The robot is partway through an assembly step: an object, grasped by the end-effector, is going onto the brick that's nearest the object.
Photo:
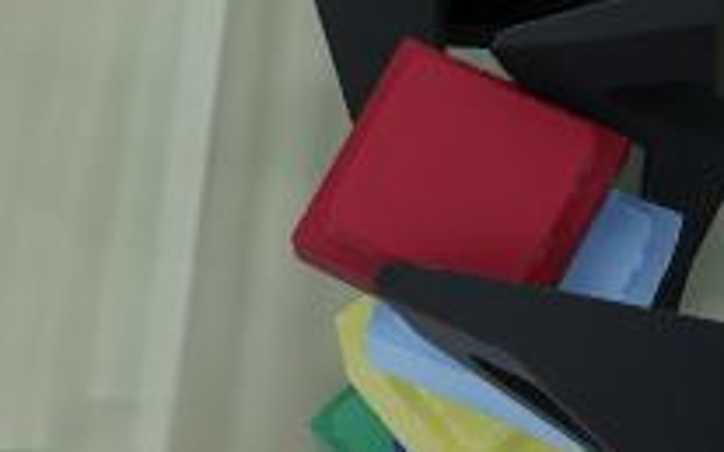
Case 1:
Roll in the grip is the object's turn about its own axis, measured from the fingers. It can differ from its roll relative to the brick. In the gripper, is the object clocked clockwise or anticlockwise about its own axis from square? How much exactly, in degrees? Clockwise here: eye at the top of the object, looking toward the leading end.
Anticlockwise, 1°
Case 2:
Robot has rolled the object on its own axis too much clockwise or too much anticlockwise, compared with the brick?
clockwise
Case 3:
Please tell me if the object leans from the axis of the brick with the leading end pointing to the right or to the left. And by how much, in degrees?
Left, 1°
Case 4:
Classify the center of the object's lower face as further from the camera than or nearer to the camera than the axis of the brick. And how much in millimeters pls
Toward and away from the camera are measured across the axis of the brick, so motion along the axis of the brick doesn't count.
Further, 6.3 mm
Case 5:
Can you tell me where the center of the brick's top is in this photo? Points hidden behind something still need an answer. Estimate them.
(522, 264)
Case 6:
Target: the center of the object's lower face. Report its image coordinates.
(459, 210)
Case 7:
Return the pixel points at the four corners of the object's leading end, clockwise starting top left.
(406, 61), (629, 159), (515, 367), (294, 259)
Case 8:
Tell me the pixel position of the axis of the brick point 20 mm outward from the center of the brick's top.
(524, 219)
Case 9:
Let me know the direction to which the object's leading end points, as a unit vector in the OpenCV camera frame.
[0.27, 0.30, 0.92]
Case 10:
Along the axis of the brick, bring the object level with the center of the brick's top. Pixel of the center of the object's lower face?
(460, 219)
